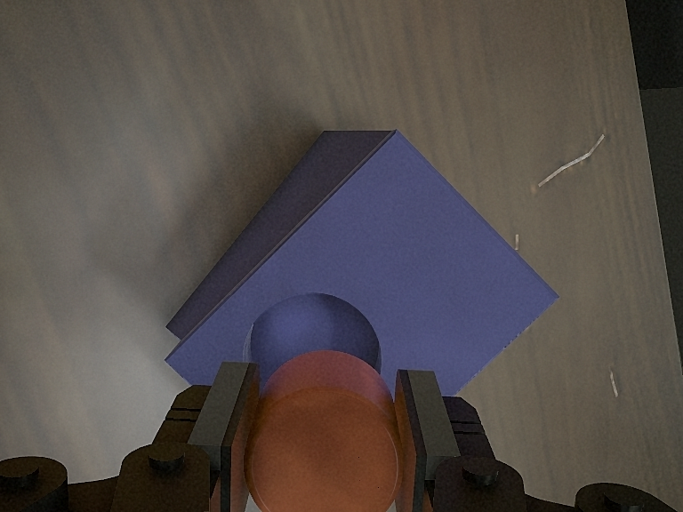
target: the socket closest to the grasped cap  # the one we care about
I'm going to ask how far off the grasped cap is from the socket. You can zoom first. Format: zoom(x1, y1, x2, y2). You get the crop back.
zoom(210, 212, 510, 512)
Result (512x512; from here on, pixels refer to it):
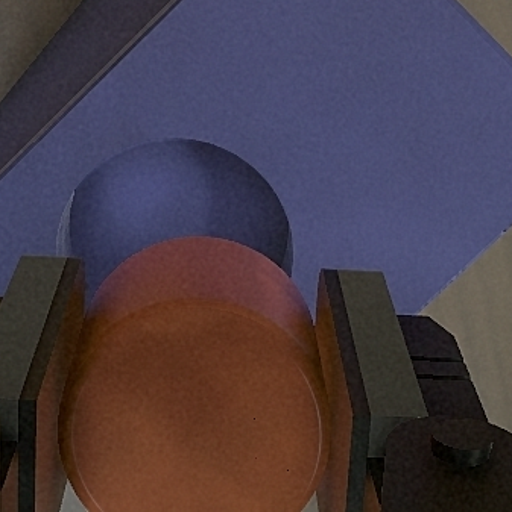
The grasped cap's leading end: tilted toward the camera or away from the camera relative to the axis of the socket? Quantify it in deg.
Toward, 1°
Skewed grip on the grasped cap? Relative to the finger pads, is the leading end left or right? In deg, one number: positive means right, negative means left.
0
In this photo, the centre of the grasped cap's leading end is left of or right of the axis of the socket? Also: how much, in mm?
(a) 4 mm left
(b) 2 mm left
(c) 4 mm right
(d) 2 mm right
c
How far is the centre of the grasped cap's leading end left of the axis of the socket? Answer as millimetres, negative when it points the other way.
-4
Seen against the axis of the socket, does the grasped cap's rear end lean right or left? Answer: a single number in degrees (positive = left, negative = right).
-1
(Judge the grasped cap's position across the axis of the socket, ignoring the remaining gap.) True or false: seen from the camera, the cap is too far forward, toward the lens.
False
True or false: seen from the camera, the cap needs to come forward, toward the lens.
True
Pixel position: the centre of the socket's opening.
(174, 254)
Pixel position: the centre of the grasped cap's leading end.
(198, 350)
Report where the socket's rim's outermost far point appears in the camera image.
(161, 367)
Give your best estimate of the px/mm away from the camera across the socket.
7.1
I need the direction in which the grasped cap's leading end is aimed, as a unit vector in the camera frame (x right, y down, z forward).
[0.00, -0.15, 0.99]
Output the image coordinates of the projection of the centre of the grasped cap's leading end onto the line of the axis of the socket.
(163, 325)
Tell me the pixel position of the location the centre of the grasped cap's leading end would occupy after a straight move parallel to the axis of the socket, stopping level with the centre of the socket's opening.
(204, 276)
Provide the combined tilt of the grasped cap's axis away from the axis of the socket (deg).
1°
